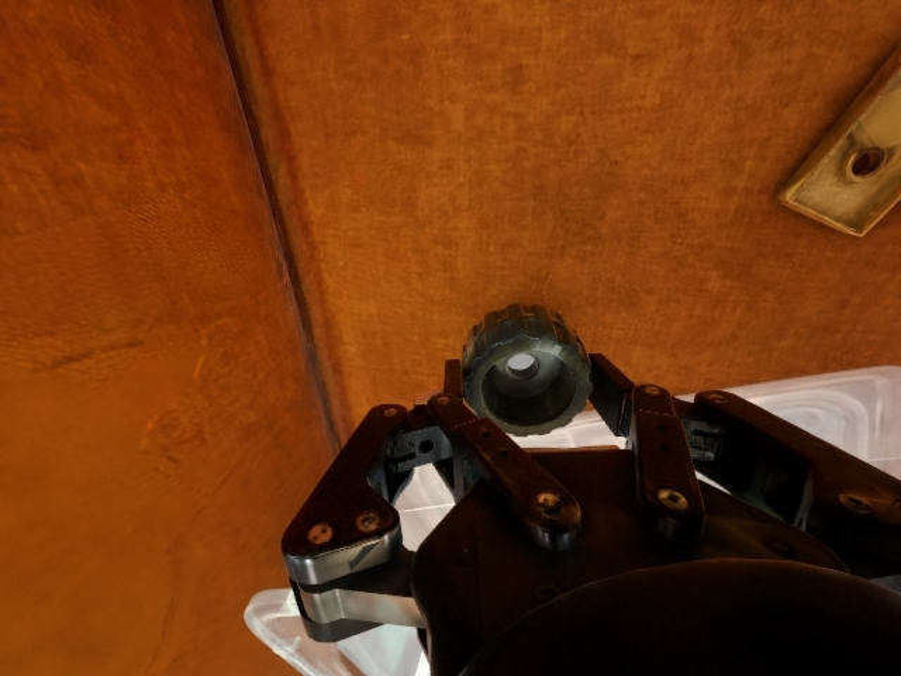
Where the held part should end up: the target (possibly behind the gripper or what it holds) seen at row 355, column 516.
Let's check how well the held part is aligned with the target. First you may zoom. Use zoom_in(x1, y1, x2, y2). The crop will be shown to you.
zoom_in(410, 220, 620, 430)
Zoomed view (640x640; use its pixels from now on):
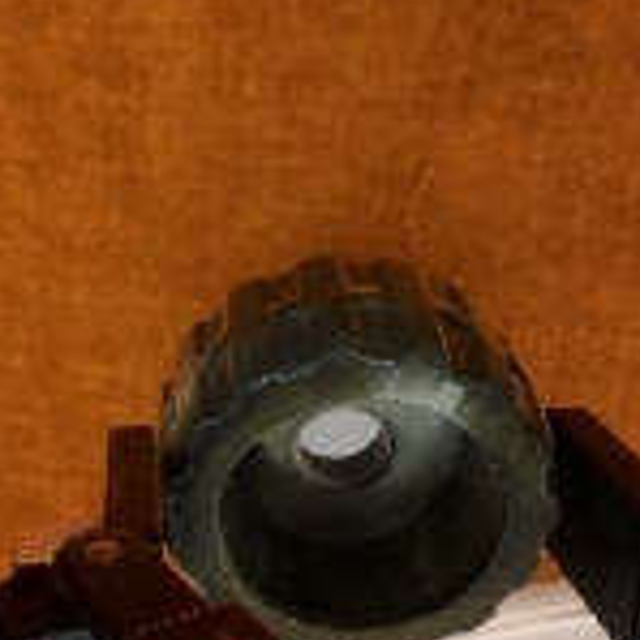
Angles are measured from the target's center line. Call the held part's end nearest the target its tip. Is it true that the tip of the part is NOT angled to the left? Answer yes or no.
no
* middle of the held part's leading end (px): [336, 417]
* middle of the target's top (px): [324, 414]
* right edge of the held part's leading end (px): [520, 399]
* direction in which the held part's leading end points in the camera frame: [0.07, -0.48, 0.88]
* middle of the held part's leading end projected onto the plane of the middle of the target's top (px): [335, 411]
